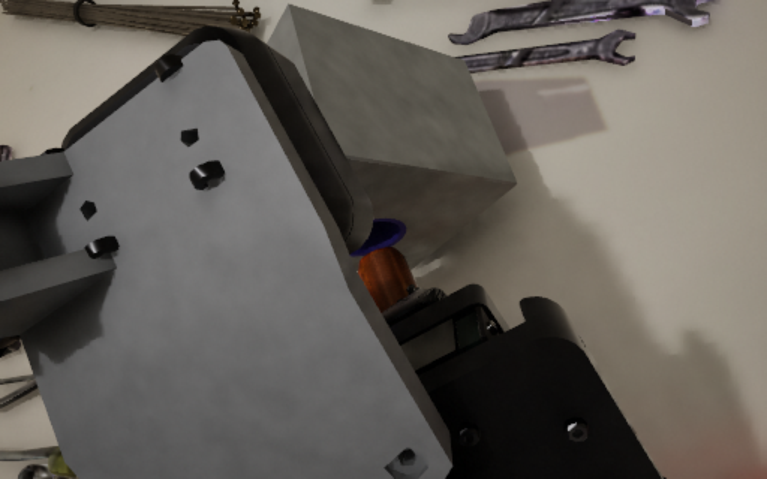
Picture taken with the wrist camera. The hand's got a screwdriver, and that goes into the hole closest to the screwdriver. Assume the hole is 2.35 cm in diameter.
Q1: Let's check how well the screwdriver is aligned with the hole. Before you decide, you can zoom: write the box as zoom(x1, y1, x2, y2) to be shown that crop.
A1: zoom(280, 170, 430, 320)
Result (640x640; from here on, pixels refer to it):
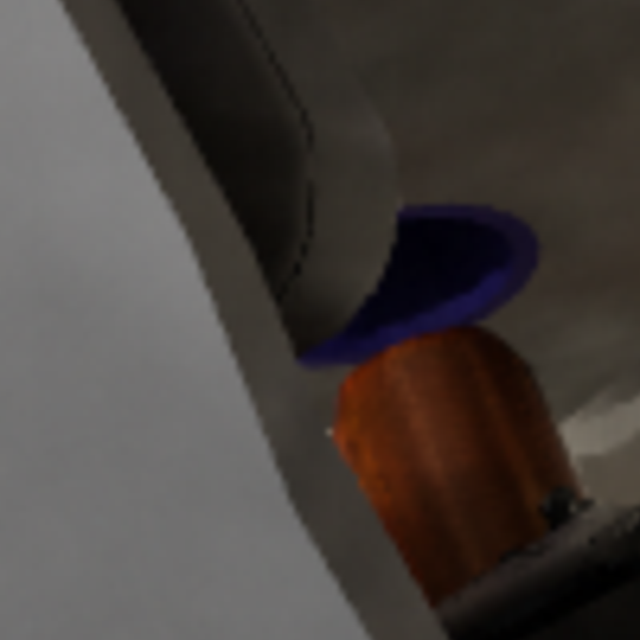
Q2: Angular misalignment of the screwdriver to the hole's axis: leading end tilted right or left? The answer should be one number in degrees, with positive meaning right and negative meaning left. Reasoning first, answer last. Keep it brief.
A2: Leading end at (417,372)
10 mm back along its center line: (462,477)
If it were straight, that would be at (449,481)
The difference has a component of 14.1 px right
At about 12.39 px/mm, that's 14.1 / 12.39 = 1.1 mm
Its tail end leans asin(1.1 / 10) = 6° that way, so its leading end points left
Answer: -6
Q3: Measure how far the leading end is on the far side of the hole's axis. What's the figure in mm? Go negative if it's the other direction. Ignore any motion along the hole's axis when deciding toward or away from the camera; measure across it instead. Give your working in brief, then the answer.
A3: Leading end at (417,372), hole at (379,290)
Gap along the axis ≈ 6.2 mm
Pushed straight in, it lands at (399,307)
Its miss has a component of 22.1 px away from the camera
Scale that way ≈ 5.21 px/mm
Offset = 22.1 / 5.21 = 4.2 mm
Answer: 4.2
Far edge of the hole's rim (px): (395,347)
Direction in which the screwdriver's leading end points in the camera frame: [-0.36, -0.83, 0.42]
